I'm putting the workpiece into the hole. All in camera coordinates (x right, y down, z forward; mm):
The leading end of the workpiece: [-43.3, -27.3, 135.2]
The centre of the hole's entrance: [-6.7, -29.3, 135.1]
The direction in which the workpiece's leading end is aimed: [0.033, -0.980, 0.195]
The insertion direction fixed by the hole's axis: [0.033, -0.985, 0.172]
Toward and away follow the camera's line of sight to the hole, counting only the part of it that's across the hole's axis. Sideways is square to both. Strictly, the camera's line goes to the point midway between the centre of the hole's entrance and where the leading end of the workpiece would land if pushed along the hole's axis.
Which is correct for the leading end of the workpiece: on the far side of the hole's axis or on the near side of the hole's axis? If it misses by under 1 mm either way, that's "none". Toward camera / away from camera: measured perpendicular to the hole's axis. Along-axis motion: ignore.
Far side

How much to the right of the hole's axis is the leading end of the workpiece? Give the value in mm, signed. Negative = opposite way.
-35.6

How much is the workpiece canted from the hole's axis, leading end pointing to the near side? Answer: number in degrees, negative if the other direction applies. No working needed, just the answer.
-1
